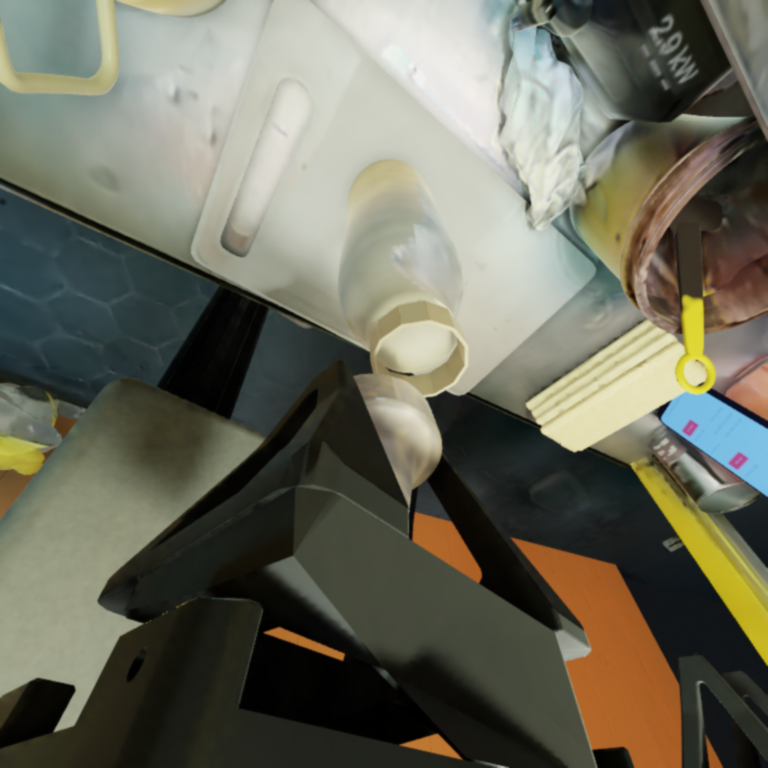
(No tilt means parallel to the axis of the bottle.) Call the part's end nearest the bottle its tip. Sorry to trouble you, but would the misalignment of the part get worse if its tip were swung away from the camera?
Yes
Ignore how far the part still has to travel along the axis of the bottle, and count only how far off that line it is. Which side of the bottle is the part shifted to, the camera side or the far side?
The far side, 7.0 mm.
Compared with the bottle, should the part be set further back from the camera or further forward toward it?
Further forward
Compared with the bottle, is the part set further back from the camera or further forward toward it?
Further back
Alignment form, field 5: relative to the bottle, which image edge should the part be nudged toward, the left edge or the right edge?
Right edge
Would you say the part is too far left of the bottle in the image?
Yes
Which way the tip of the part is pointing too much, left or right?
It points too much to the left.
